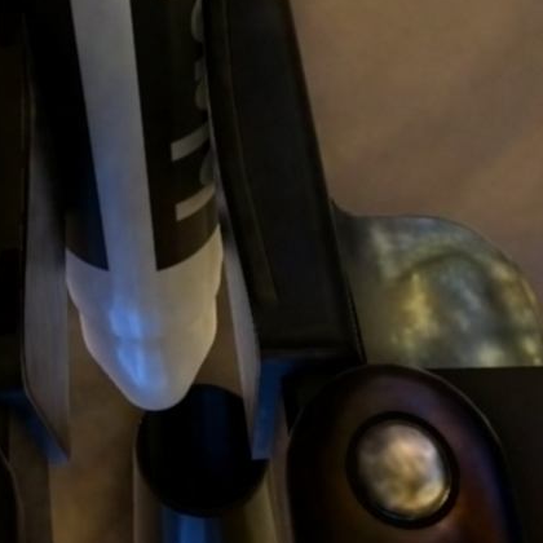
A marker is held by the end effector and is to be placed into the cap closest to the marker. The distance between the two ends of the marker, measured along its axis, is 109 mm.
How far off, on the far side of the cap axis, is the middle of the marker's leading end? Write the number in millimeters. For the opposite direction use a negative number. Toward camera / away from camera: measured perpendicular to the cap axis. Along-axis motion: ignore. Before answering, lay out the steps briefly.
Leading end at (154, 376), cap at (201, 444)
Gap along the axis ≈ 11.0 mm
Pushed straight in, it lands at (161, 433)
Its miss has a component of 14.3 px away from the camera
Scale that way ≈ 8.28 px/mm
Offset = 14.3 / 8.28 = 1.7 mm
So: 1.7

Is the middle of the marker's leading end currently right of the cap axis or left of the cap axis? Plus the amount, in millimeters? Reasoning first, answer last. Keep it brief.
Leading end at (154, 376), cap at (201, 444)
Gap along the axis ≈ 11.0 mm
Pushed straight in, it lands at (161, 433)
Its miss has a component of 38.9 px left
Scale that way ≈ 8.57 px/mm
Offset = 38.9 / 8.57 = 4.5 mm
So: 4.5 mm left

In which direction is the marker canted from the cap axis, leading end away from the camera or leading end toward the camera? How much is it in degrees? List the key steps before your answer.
If it were straight, the marker would be seen about 34° from end-on
It's seen about 33° from end-on
Its back end leans 34 - 33 = 1° toward the camera, so its leading end points away from the camera
So: 1 degree away
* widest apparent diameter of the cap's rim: 128 px
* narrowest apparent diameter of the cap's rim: 120 px
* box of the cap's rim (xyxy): [139, 386, 265, 508]
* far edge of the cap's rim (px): (195, 386)
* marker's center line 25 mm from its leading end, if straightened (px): (136, 224)
